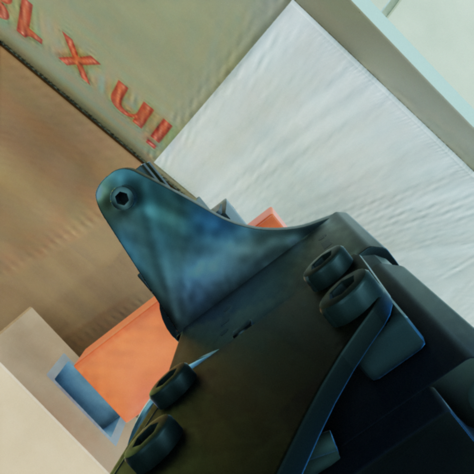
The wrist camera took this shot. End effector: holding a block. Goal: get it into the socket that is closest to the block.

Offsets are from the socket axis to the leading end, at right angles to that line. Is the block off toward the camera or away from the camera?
toward the camera
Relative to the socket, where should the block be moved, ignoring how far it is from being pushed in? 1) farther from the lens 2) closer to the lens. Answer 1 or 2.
1
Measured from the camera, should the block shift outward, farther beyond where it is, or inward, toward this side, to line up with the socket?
Outward
